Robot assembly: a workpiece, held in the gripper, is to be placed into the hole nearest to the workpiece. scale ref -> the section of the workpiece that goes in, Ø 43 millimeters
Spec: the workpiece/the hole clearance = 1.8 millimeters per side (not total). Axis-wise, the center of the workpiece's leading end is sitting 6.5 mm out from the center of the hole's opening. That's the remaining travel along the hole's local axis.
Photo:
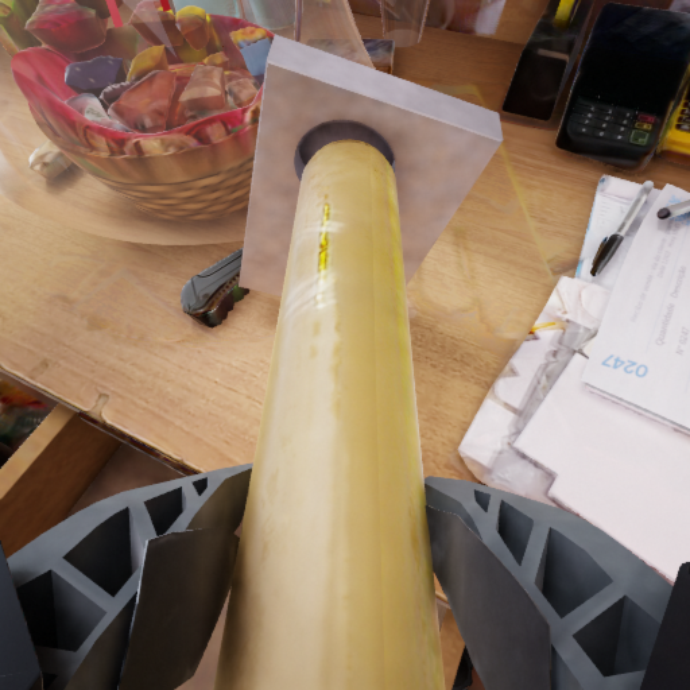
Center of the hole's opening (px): (344, 167)
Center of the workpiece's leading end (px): (348, 183)
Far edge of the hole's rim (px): (339, 207)
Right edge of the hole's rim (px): (394, 175)
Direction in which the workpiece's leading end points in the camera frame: [0.03, -0.77, 0.64]
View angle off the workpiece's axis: 30°
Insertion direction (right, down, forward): [0.08, -0.85, 0.52]
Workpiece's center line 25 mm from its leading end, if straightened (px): (344, 221)
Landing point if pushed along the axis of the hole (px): (349, 174)
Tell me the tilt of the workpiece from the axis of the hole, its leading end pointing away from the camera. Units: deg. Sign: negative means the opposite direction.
9
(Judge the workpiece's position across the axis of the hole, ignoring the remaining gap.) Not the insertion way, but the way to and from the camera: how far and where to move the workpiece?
2.8 mm closer to the camera
